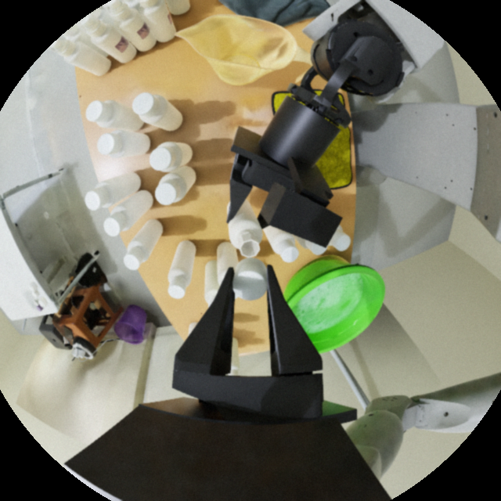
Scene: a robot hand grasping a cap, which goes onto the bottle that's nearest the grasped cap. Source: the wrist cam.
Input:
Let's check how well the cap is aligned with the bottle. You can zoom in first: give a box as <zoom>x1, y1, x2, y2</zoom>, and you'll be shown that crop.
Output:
<zoom>200, 210, 300, 310</zoom>
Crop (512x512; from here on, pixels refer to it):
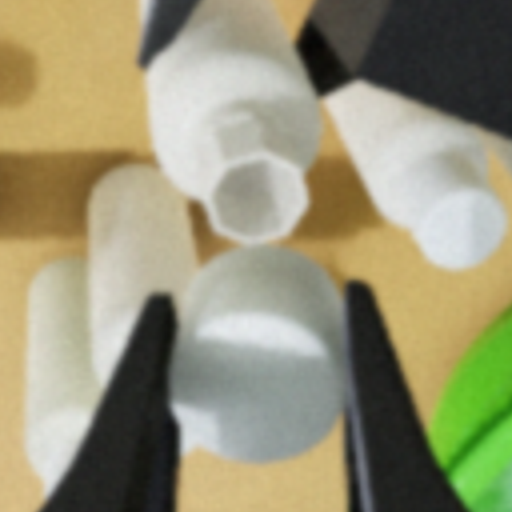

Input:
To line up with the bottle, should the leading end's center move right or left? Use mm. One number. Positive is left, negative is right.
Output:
-4.1

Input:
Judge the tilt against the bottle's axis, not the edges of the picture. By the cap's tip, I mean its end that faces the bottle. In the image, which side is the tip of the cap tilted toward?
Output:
Right

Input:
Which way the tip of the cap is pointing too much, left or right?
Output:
It points too much to the right.

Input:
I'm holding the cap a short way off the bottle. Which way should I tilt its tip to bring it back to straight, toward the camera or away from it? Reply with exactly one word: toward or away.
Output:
toward

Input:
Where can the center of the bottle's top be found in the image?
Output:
[257, 199]

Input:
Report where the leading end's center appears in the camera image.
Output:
[263, 316]

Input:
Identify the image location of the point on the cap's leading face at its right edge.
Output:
[342, 300]

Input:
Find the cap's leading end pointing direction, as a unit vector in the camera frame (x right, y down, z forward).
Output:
[0.04, -0.37, 0.93]

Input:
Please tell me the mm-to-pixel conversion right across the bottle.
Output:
5.4

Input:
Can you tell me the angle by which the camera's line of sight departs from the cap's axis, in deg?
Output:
28 deg

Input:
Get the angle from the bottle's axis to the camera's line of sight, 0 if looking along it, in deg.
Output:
30 deg

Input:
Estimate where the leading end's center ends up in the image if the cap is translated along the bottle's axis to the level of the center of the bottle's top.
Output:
[235, 207]
